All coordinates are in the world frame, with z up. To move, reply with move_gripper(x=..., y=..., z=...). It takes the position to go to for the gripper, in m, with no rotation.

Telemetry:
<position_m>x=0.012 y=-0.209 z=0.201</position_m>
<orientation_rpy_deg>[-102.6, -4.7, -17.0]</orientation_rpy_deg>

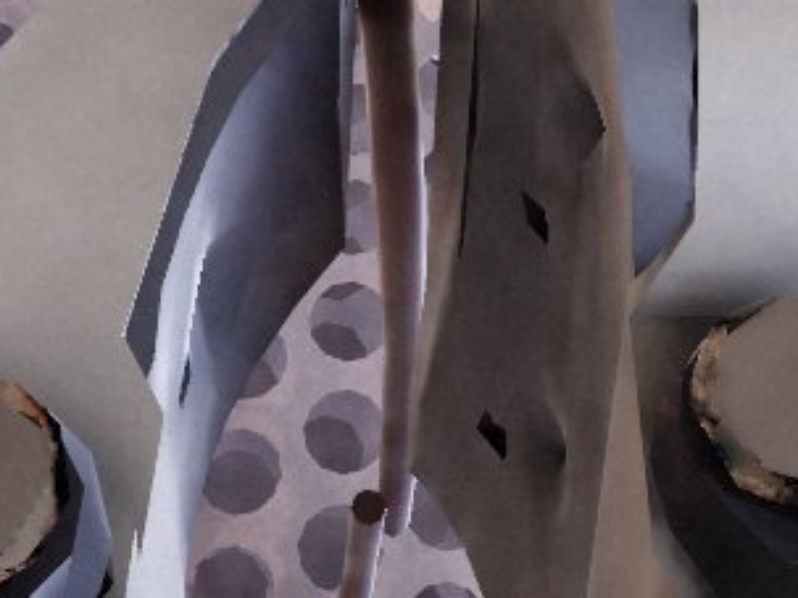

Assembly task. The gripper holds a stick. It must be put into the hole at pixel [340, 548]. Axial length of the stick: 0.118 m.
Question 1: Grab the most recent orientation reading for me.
[-102.6, -4.7, -17.0]
